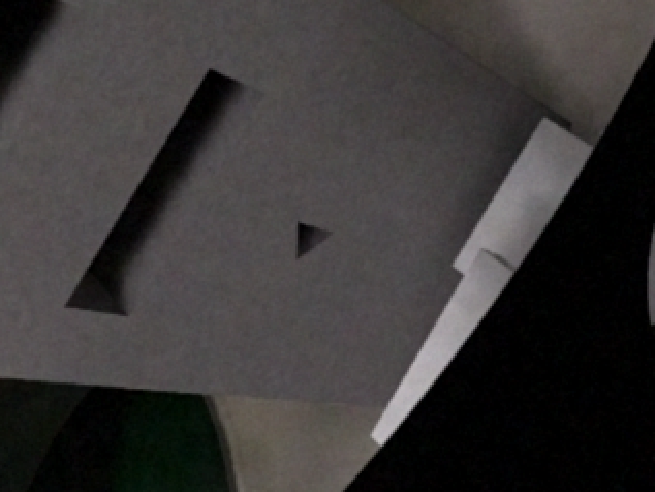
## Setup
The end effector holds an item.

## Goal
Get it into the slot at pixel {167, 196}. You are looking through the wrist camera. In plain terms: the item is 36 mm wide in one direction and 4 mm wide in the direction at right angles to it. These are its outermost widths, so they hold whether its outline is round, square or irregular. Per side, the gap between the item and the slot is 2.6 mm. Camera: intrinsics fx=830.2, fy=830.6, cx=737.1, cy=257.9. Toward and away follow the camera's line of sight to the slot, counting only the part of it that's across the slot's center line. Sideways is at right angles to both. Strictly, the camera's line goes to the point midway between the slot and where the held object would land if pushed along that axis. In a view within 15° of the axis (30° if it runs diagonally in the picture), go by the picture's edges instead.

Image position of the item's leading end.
(434, 343)
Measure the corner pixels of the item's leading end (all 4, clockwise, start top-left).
(480, 247), (496, 252), (389, 435), (370, 435)
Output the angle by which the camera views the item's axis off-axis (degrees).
53°
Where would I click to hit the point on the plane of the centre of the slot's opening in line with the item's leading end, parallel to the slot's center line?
(322, 246)
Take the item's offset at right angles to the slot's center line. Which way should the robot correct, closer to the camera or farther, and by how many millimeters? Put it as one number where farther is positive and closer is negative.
-27.0 mm
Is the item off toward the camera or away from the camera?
away from the camera
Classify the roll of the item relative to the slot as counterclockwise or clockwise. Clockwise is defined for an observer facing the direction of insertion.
Counterclockwise
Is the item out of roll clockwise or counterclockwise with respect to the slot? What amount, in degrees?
Counterclockwise, 2°
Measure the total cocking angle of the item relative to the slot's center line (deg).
1°
